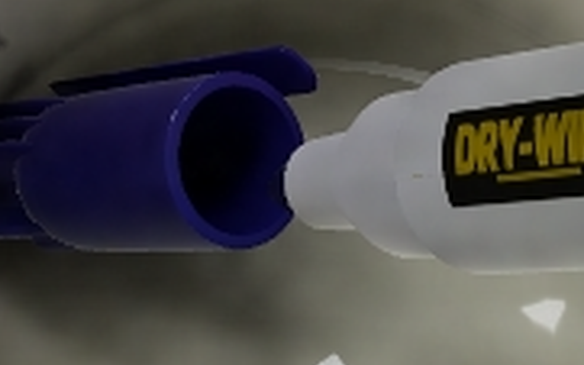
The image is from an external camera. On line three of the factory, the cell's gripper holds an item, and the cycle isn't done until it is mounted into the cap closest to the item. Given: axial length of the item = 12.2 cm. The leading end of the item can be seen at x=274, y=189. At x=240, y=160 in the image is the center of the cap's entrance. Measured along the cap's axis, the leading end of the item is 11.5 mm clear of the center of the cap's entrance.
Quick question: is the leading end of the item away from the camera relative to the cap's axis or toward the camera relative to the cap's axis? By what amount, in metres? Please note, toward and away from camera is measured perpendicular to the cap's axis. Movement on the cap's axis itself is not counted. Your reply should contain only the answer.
Toward, 0.0055 m

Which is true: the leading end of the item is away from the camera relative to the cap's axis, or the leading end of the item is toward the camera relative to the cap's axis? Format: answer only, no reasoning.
Toward

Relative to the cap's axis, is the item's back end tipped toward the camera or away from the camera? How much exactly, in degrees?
Toward, 7°

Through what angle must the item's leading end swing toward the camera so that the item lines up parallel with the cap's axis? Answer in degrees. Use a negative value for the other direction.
7

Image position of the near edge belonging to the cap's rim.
x=178, y=164

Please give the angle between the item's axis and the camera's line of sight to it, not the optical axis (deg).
31°

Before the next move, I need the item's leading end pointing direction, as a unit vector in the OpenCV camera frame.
[-0.61, 0.00, 0.80]

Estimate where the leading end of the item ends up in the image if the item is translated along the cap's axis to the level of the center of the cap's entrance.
x=191, y=194

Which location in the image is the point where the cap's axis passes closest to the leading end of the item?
x=323, y=153

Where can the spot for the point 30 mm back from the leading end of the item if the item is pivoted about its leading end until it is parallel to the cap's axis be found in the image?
x=532, y=172
